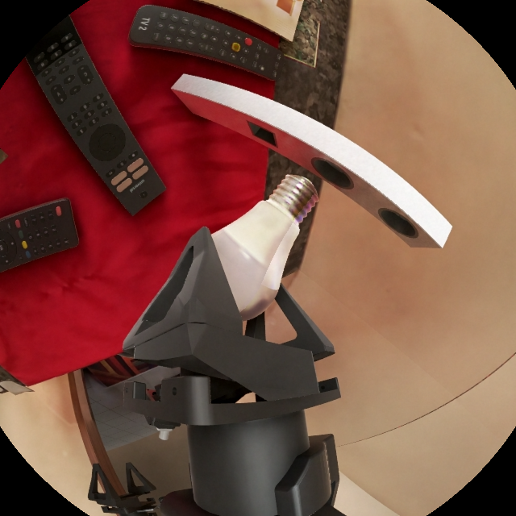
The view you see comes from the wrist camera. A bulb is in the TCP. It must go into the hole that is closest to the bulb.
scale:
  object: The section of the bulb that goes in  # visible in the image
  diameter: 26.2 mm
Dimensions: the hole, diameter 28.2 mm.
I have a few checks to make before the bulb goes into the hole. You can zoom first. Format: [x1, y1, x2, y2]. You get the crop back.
[190, 110, 430, 350]
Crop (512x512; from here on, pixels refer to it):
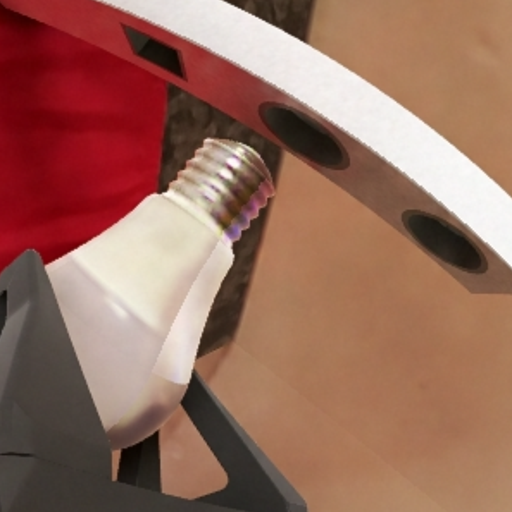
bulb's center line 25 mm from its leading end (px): (200, 216)
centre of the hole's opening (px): (303, 136)
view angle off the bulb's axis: 74°

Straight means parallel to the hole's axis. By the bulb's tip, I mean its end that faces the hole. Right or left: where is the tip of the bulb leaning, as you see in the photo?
right
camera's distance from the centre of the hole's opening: 14.6 cm
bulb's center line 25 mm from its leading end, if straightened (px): (204, 219)
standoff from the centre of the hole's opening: 14.9 mm
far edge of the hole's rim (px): (293, 148)
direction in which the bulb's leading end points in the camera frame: [0.61, -0.78, -0.14]
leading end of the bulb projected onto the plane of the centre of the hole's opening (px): (276, 115)
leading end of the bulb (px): (250, 152)
